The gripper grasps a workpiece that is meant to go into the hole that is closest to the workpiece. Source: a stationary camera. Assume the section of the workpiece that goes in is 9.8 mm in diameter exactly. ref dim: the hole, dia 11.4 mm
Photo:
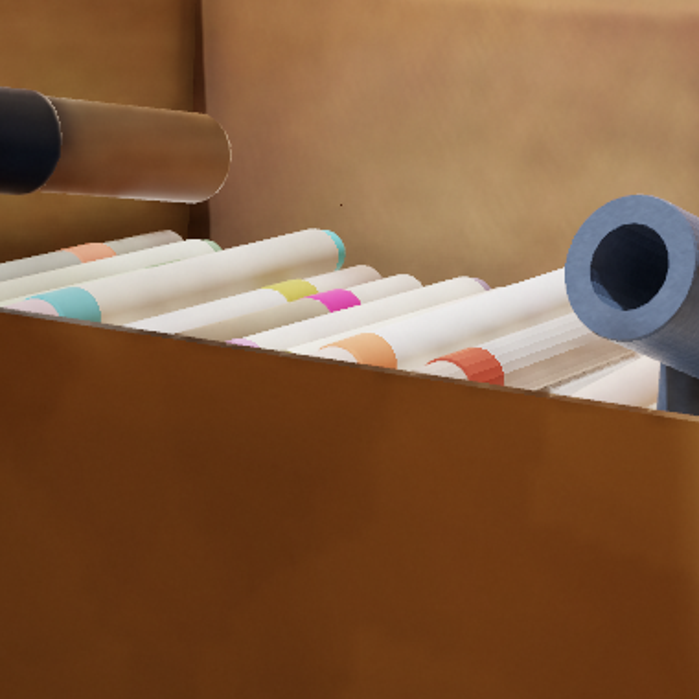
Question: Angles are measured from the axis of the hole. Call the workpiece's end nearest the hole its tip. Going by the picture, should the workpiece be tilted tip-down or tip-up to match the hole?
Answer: tip-down
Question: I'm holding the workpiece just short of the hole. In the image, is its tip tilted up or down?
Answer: Up
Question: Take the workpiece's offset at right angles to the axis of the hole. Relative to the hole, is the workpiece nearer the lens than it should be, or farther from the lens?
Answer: Farther
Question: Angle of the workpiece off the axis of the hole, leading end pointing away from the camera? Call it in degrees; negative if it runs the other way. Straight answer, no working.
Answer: -4
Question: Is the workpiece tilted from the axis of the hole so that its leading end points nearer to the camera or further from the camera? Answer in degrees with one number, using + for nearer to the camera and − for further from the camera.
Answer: 4
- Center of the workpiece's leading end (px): (202, 158)
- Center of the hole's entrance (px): (629, 266)
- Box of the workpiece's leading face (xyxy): [169, 113, 235, 203]
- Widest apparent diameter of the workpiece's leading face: 90 px
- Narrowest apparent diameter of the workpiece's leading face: 65 px
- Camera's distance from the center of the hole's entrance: 47.6 cm
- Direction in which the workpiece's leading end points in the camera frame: [0.59, 0.09, 0.80]
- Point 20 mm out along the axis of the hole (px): (552, 231)
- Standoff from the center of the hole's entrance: 87.1 mm
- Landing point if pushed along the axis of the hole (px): (588, 324)
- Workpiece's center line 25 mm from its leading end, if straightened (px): (63, 99)
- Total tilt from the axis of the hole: 13 deg
